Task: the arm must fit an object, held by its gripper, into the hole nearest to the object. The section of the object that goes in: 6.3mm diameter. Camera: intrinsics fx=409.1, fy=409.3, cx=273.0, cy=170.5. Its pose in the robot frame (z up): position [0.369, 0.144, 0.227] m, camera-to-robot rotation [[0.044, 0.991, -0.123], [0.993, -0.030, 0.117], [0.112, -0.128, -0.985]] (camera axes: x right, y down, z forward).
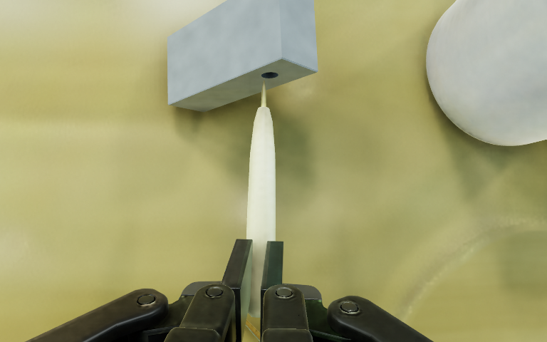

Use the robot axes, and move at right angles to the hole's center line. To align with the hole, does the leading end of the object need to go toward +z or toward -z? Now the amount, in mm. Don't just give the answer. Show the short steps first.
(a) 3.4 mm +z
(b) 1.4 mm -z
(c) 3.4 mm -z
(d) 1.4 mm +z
Move to the right ≈ 2.8 mm, along [0.00, 0.99, 0.11]
Move away from the viewer ≈ 3.7 mm, along [0.00, 0.11, -0.99]
z: 2.8 × 0.11 + 3.7 × -0.99 = -3.4 mm
=> c

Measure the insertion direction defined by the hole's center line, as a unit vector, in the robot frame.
[-1.00, 0.00, 0.00]

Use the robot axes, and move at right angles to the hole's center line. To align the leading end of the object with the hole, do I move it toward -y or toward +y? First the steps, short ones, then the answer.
Move to the right ≈ 2.8 mm, along [0.00, 0.99, 0.11]
Move away from the viewer ≈ 3.7 mm, along [0.00, 0.11, -0.99]
y: 2.8 × 0.99 + 3.7 × 0.11 = 3.2 mm
=> +y

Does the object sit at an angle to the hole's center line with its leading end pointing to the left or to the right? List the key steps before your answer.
Leading end at [264, 80]
50 mm back along its center line: [261, 183]
If it were straight, that would be at [268, 187]
The difference has a component of 6.2 px to the left
At about 2.26 px/mm, that's 6.2 / 2.26 = 2.7 mm
Its tail end leans asin(2.7 / 50) = 3° that way, so its leading end points to the right
=> right

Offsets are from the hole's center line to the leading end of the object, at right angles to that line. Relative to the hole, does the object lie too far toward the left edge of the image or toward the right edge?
It lies too far toward the left edge.

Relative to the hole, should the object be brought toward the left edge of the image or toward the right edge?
It should be brought toward the right edge.

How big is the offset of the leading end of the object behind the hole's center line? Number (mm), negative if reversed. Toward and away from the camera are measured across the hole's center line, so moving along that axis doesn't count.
-3.7

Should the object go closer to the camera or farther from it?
Farther

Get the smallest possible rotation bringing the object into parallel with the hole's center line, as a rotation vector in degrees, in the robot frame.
[0, 10, 4]

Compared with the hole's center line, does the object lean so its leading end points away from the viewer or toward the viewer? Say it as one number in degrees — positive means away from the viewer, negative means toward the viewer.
10

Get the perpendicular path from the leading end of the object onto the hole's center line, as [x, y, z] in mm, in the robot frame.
[0.0, 3.2, -3.3]

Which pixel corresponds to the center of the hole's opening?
[269, 75]

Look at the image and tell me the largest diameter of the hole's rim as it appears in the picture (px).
17 px

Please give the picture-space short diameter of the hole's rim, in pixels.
6 px

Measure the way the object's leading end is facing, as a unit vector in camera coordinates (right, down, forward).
[0.01, -0.96, 0.30]

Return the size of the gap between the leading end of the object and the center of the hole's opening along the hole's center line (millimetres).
3.9 mm

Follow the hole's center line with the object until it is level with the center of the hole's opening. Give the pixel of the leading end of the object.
[263, 72]
